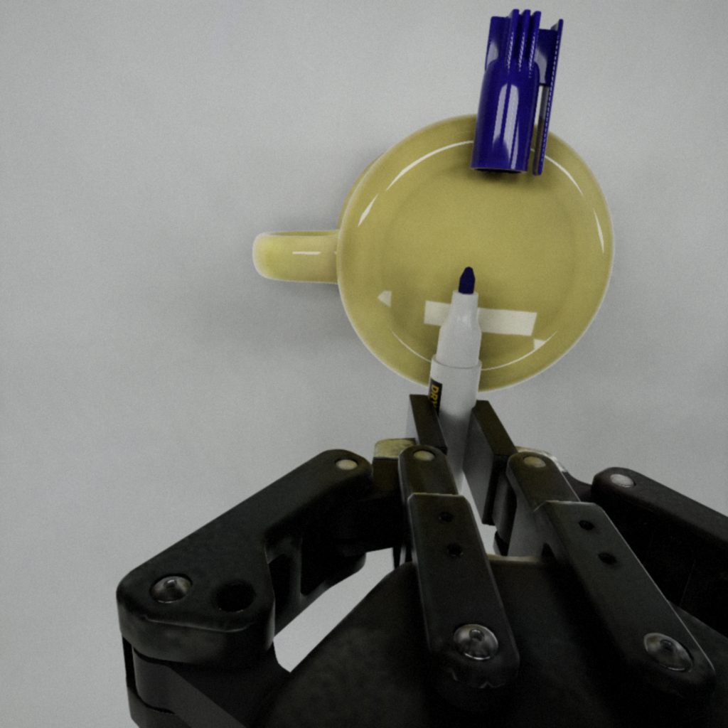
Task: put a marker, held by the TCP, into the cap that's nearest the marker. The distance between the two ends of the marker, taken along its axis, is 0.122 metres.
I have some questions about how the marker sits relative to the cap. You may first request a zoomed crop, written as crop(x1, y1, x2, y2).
crop(330, 140, 610, 420)
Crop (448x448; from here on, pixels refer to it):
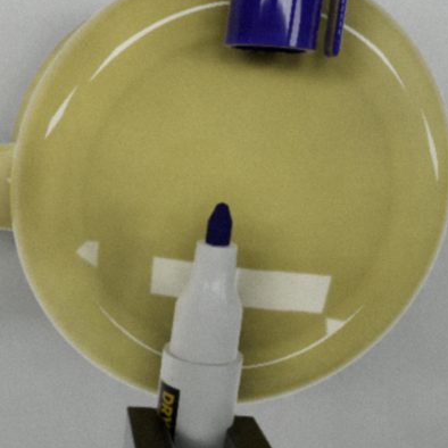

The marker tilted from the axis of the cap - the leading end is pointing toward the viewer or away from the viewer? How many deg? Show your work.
If it were straight, the marker would be seen about 96° from end-on
It's seen about 99° from end-on
Its rear end leans 99 - 96 = 3° away from the viewer, so its leading end points toward the viewer
=> toward, 3°
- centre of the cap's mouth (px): (268, 49)
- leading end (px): (222, 202)
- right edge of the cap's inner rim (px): (307, 51)
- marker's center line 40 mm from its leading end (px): (195, 407)
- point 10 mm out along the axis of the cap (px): (260, 108)
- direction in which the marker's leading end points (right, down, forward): [0.07, -0.94, -0.34]
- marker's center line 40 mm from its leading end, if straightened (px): (194, 411)
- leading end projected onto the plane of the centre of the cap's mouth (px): (244, 44)
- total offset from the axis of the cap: 7.9 mm
